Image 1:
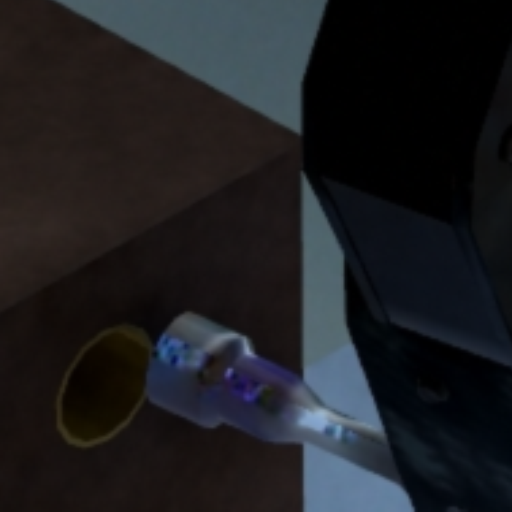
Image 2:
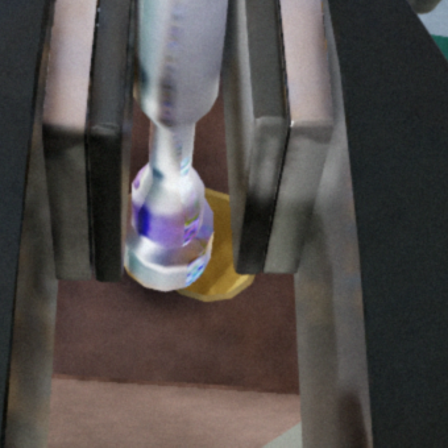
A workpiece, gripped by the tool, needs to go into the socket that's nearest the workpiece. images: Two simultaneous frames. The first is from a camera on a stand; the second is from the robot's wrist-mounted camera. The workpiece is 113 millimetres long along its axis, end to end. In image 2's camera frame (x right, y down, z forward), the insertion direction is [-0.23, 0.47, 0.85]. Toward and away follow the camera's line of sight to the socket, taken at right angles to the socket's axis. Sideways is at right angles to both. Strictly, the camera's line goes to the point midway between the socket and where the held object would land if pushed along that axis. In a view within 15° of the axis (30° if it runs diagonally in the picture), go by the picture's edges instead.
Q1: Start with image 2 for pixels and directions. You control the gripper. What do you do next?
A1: Tilt the workpiece's back end 12° right and 5° down in the image, pivoting on its leading end. Shift the workpiece 5.9 mm right and 2.7 mm up in the image. Then slide it straight in.
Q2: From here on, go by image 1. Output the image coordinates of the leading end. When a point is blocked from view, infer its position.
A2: (172, 357)
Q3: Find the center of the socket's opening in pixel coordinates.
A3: (105, 386)
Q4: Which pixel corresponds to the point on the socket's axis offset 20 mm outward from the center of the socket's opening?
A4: (239, 466)
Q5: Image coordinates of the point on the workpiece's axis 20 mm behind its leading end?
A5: (333, 430)
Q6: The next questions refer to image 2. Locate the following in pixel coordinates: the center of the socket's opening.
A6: (204, 242)
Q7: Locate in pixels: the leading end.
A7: (164, 248)
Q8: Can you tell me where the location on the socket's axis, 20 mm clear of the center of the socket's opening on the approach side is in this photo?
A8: (255, 176)
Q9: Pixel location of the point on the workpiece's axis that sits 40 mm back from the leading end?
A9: (175, 50)
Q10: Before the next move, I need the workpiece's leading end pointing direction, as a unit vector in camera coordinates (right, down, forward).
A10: [-0.01, 0.55, 0.83]
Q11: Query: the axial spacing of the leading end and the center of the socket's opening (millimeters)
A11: 4.2 mm
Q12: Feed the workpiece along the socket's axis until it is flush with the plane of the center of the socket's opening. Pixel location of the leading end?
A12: (156, 260)
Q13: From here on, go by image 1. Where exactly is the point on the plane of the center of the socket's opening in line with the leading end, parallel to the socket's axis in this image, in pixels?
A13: (145, 341)
